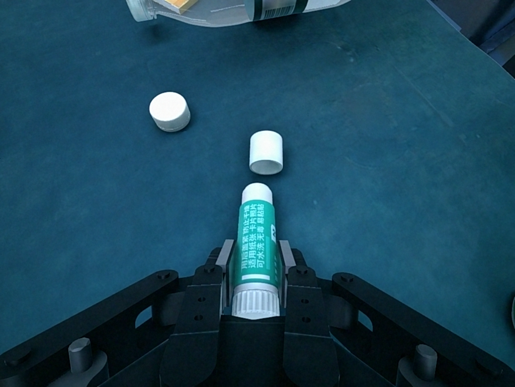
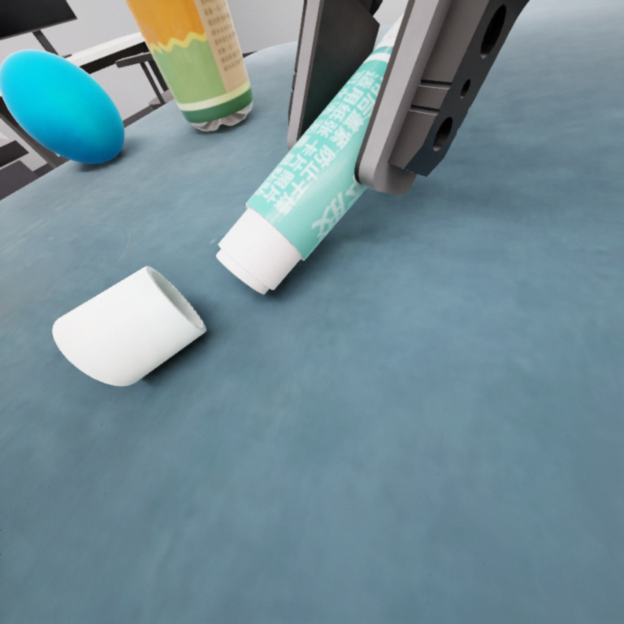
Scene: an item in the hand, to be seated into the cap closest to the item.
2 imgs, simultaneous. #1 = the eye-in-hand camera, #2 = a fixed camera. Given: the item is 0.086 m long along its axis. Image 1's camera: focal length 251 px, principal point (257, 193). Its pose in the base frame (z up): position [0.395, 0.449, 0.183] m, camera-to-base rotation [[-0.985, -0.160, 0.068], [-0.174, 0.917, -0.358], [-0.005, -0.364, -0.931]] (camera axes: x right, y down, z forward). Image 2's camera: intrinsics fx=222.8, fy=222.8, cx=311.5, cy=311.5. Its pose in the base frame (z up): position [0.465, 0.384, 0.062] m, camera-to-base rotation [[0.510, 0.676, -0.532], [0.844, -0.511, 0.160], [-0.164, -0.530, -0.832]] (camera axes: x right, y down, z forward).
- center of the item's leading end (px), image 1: (257, 191)
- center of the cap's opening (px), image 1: (266, 167)
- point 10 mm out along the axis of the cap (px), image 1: (265, 179)
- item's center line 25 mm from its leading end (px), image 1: (256, 219)
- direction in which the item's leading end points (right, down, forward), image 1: [0.01, -0.76, 0.65]
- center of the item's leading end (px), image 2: (241, 275)
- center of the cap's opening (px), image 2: (179, 300)
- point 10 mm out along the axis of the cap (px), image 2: (207, 281)
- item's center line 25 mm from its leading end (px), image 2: (292, 215)
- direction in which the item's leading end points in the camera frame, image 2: [-0.66, 0.75, 0.04]
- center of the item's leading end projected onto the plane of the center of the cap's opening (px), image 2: (186, 312)
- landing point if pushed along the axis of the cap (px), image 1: (257, 167)
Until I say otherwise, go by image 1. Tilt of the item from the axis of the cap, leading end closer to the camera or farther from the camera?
farther
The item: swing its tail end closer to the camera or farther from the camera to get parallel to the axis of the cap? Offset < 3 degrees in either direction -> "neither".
farther
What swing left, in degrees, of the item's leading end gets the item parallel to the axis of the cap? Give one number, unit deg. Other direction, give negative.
-1
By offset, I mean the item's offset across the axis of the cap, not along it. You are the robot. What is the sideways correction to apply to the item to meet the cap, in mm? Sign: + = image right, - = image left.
+6.2 mm
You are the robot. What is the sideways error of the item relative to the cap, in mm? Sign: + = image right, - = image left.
-6.2 mm
